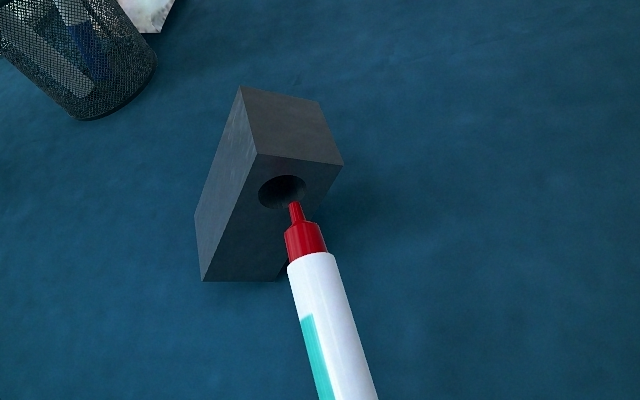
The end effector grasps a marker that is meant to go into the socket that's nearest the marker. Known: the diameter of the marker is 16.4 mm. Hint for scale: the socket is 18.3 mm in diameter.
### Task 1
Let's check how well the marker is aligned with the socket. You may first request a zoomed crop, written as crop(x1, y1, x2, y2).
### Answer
crop(200, 120, 480, 400)
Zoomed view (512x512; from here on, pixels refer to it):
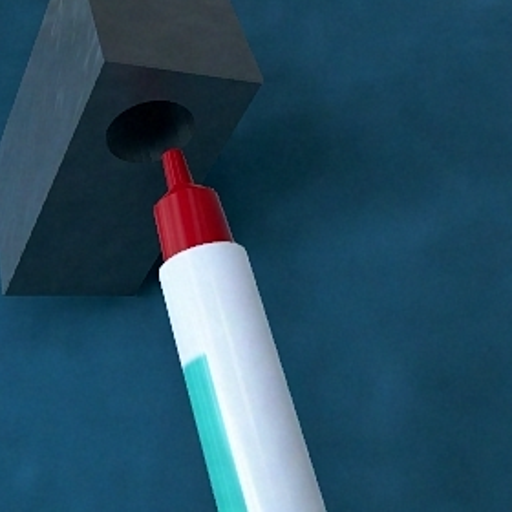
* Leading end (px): (171, 153)
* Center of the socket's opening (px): (150, 133)
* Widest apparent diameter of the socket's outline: 92 px
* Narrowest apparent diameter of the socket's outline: 60 px
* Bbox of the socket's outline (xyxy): [105, 100, 194, 163]
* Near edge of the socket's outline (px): (141, 103)
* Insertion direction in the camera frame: [-0.26, -0.74, 0.62]
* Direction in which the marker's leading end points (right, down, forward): [-0.26, -0.85, 0.46]
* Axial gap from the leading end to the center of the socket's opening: 6 mm
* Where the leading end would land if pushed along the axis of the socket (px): (164, 129)

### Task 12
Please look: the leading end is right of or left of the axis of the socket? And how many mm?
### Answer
Right, 3 mm

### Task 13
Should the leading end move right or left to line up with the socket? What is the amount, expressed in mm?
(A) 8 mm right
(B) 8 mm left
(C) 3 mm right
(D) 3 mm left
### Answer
D

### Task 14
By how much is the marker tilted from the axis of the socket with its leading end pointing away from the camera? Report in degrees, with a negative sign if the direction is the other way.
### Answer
-11.0

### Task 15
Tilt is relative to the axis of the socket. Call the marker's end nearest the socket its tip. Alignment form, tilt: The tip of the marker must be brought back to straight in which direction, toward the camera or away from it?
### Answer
The tip must be brought back 11.0° away from the camera.
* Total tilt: 11.0°
